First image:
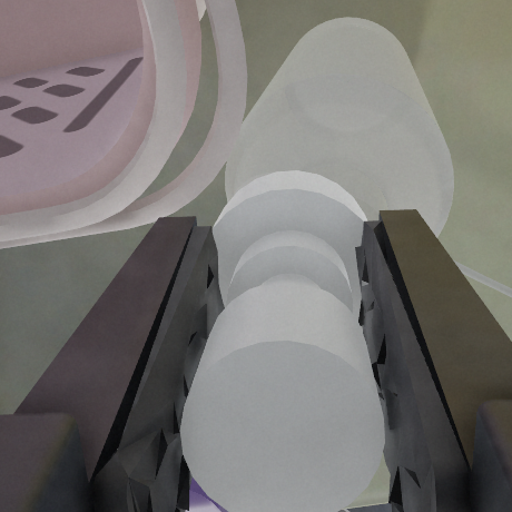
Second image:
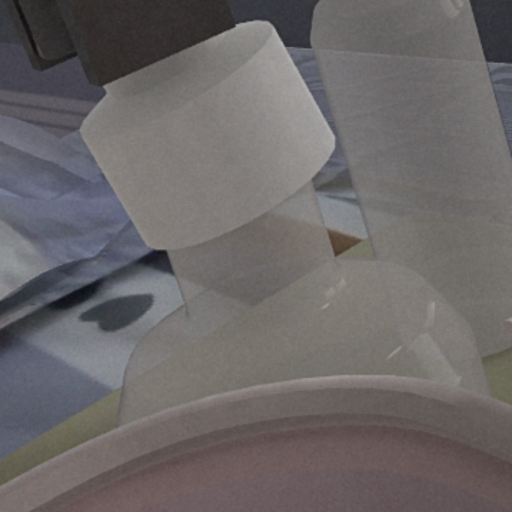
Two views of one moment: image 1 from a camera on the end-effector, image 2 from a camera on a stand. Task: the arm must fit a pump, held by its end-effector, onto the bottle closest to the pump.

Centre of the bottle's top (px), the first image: (334, 213)
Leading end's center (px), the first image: (292, 247)
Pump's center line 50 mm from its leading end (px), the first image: (277, 452)
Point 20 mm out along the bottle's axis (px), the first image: (329, 266)
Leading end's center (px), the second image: (239, 191)
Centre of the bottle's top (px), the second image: (262, 291)
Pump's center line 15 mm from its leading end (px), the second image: (181, 79)
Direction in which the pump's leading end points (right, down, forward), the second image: [0.47, 0.85, 0.24]
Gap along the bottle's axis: 15.4 mm
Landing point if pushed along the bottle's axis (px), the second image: (277, 308)
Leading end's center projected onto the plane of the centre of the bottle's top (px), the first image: (301, 209)

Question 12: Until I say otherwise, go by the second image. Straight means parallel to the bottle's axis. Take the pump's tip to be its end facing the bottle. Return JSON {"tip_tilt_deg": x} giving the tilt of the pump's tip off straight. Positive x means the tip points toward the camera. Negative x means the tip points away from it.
{"tip_tilt_deg": 2.2}

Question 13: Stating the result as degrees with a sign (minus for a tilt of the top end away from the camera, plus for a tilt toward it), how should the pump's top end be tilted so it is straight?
+2.2°

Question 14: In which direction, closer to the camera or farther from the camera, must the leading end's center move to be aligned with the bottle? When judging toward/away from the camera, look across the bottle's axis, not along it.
Farther

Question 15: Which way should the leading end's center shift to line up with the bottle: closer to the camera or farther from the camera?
Farther

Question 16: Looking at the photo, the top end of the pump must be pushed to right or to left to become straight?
right

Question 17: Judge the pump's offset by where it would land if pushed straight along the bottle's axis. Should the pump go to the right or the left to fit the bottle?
It should go to the left.

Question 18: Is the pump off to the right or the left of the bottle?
It's off to the right.

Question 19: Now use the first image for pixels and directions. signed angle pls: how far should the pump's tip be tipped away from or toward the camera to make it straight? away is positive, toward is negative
-9.2°

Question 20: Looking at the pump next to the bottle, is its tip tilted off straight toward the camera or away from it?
Its tip is tilted off away from the camera.

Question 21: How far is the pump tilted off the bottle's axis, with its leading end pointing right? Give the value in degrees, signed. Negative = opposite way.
-3.3

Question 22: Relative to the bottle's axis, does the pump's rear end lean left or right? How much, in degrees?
Right, 3.3°
